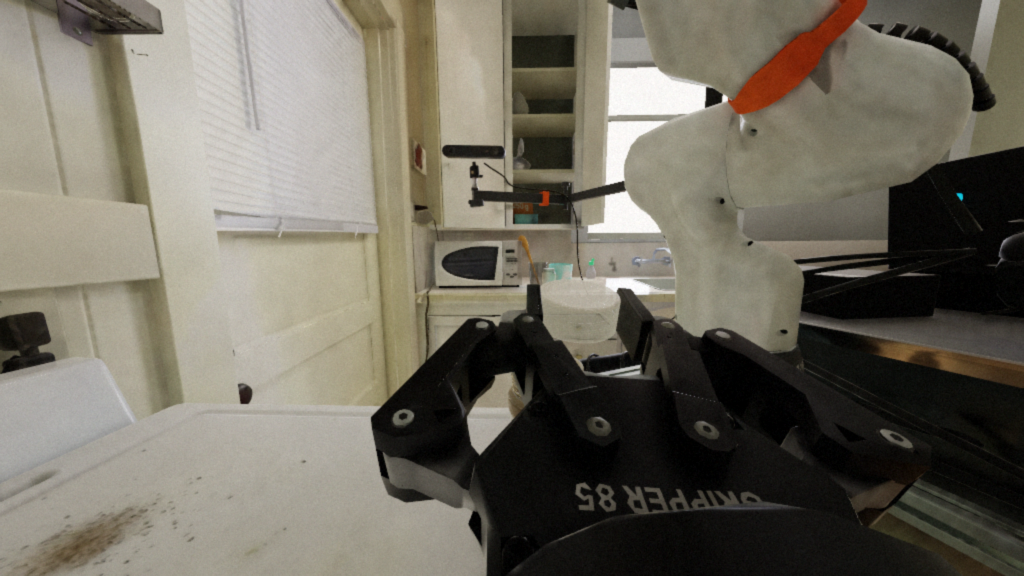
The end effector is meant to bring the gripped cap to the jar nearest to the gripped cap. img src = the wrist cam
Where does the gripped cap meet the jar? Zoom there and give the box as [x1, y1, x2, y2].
[440, 230, 670, 460]
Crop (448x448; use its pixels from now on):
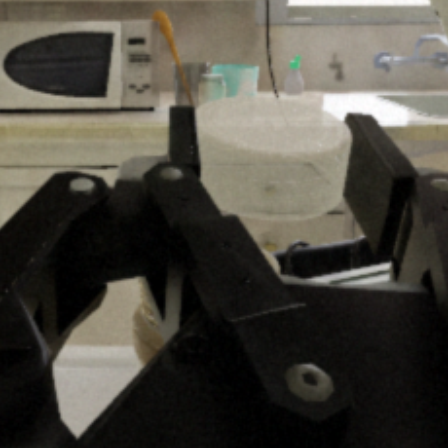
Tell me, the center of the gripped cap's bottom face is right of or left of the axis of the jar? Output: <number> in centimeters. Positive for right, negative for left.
1.51
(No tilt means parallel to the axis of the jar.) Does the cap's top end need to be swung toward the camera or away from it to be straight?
The top end needs to be swung away from the camera.
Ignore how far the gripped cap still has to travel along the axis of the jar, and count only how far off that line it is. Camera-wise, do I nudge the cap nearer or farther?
nearer
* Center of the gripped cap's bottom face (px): (262, 180)
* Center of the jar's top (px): (209, 260)
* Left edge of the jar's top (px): (140, 258)
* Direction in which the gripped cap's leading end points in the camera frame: [-0.03, 0.93, 0.36]
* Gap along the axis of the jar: 2.23 cm
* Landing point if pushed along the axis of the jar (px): (262, 254)
